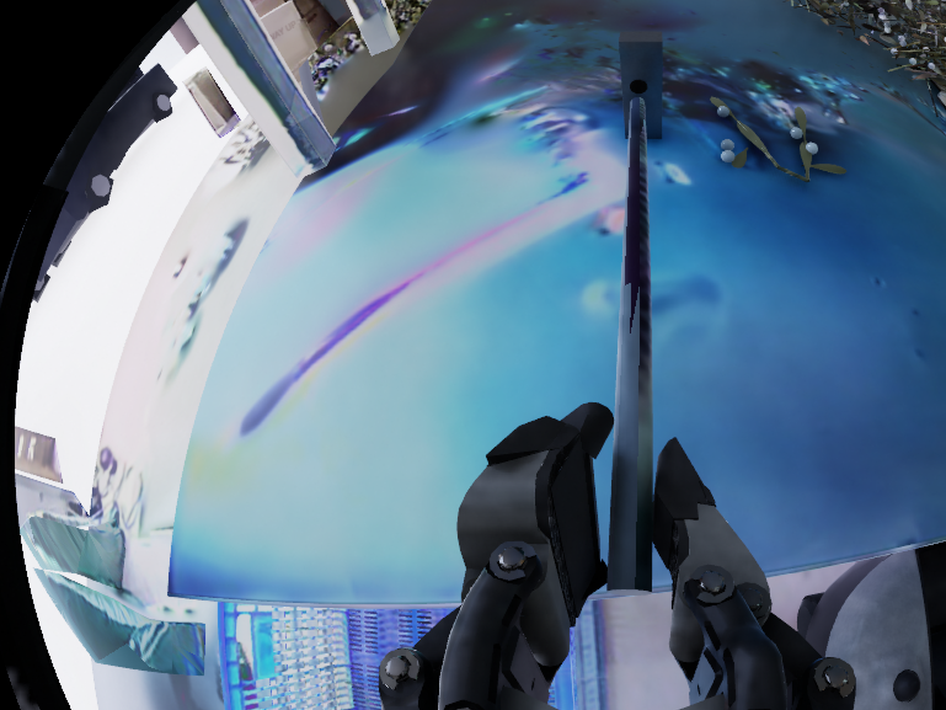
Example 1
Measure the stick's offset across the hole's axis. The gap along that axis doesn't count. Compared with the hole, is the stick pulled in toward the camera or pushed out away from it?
Pushed out

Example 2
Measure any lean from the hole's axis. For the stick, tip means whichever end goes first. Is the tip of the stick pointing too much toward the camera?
No

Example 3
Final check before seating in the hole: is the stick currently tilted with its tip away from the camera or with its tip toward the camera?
It is tilted with its tip 10° away from the camera.
